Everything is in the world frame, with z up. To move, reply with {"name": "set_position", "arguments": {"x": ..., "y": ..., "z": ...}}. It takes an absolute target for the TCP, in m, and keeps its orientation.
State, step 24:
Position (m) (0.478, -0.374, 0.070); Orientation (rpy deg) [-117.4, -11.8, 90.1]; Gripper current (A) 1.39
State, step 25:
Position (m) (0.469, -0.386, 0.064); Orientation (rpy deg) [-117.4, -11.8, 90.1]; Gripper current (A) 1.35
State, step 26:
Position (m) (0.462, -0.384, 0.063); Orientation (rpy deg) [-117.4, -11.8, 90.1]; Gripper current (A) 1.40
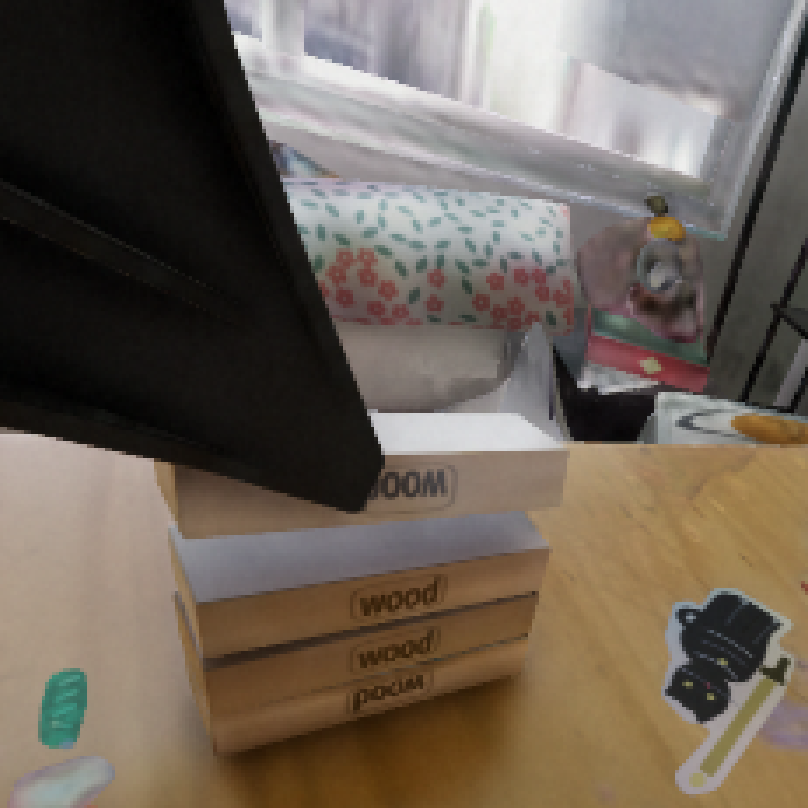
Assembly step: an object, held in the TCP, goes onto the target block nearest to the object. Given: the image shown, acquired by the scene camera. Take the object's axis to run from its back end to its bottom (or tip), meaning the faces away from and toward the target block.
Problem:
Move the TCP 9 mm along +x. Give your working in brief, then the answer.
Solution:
Now at (0.462, -0.384, 0.063)
Move by (0.009, 0.000, 0.000)
x: 0.462 + 0.009 = 0.471
y: -0.384 + 0.000 = -0.384
z: 0.063 + 0.000 = 0.063
=> {"name": "set_position", "arguments": {"x": 0.471, "y": -0.384, "z": 0.063}}
